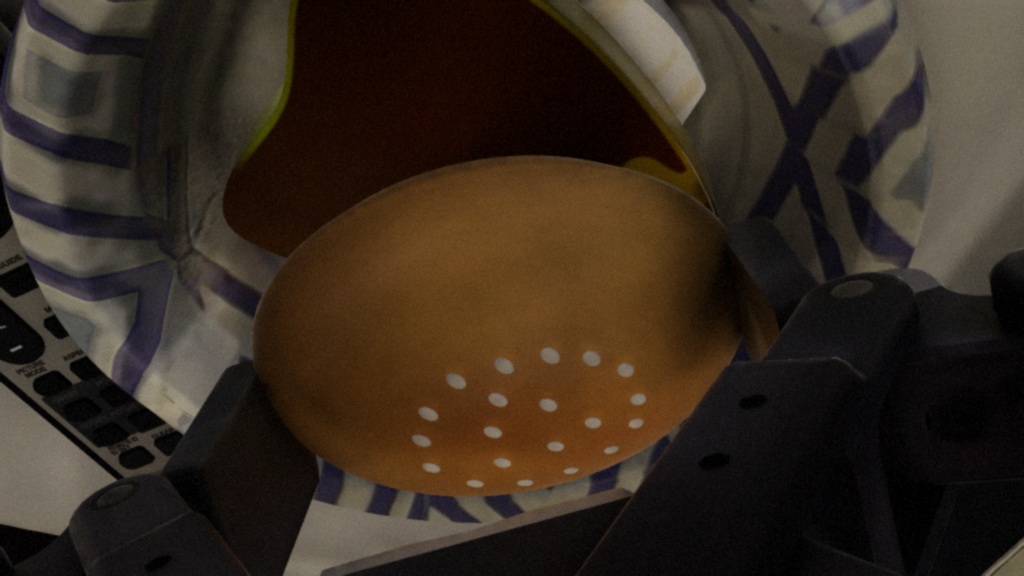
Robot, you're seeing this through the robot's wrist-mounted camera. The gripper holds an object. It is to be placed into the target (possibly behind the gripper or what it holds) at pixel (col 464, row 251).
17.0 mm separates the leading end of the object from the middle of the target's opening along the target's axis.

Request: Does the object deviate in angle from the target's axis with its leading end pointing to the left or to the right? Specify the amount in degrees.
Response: Left, 9 degrees
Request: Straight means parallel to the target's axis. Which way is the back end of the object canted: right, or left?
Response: It's canted right.
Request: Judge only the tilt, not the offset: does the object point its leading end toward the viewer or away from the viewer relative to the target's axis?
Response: Toward
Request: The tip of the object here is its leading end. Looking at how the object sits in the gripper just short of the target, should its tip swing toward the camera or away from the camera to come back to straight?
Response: Its tip should swing 9° away from the camera.
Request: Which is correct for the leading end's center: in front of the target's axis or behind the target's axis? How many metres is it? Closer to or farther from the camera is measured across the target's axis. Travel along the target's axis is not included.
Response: In front, 0.0023 m
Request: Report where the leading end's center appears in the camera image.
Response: (500, 311)
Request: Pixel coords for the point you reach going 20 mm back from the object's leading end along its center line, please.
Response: (521, 421)
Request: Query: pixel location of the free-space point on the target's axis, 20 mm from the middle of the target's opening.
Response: (460, 335)
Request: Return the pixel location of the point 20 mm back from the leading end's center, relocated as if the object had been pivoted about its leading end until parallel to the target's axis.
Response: (499, 409)
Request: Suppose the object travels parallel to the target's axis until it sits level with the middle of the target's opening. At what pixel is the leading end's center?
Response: (500, 241)
